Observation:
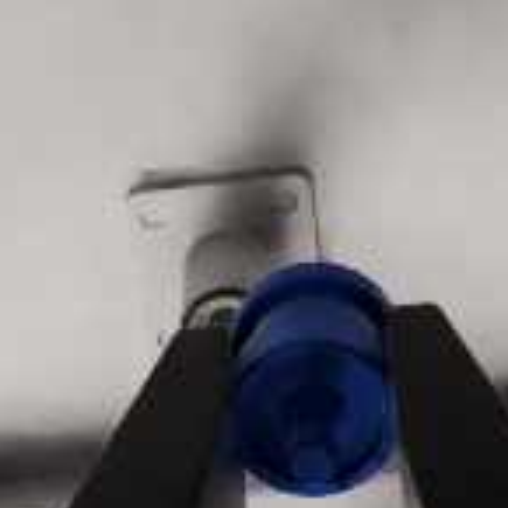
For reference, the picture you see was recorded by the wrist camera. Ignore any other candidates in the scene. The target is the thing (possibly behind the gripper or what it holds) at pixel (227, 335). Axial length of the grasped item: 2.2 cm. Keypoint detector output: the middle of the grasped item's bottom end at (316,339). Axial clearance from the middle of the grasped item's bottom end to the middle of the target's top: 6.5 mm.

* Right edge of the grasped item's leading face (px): (402,335)
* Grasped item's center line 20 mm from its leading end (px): (313,452)
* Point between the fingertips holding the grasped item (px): (299,363)
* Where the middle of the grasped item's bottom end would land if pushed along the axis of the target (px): (313,308)
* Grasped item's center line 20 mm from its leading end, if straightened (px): (328,452)
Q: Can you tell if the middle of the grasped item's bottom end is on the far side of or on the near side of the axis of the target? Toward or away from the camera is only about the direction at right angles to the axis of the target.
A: Near side
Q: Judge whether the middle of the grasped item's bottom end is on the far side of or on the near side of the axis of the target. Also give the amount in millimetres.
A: Near side, 1.9 mm
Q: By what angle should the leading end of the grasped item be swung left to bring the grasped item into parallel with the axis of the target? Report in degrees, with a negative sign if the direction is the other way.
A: 3
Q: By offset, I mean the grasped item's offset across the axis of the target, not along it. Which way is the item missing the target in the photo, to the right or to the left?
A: It's missing it to the right.
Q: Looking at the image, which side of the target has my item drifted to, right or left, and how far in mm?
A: Right, 7.6 mm
